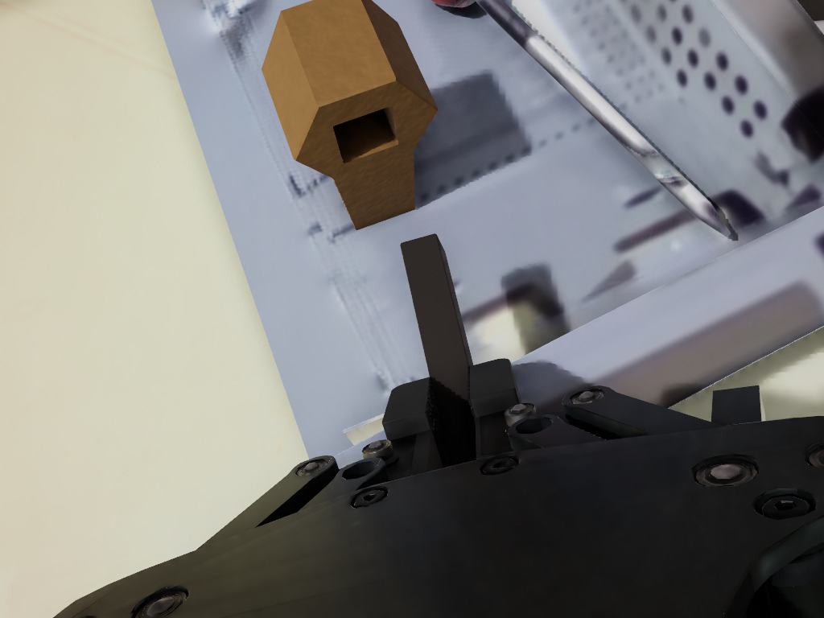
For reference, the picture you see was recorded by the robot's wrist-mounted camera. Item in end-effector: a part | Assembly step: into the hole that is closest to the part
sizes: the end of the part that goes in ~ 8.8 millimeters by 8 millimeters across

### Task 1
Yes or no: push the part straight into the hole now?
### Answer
No. Tilt the part's tail end 9 degrees right, pivoting on its leading end. Twist it 10 degrees clockwise, as seen from its tail end. Move the part 1.9 mm left and 2.5 mm to the near side. Then slide it straight in.
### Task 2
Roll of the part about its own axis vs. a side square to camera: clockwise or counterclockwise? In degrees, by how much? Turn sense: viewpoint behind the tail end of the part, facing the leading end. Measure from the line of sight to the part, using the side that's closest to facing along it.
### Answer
8 degrees counterclockwise
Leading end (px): (422, 246)
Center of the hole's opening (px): (367, 135)
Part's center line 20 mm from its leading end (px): (442, 335)
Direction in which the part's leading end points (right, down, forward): [-0.19, -0.90, 0.39]
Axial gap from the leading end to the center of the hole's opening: 28.7 mm
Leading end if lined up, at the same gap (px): (411, 245)
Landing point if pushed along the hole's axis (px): (377, 138)
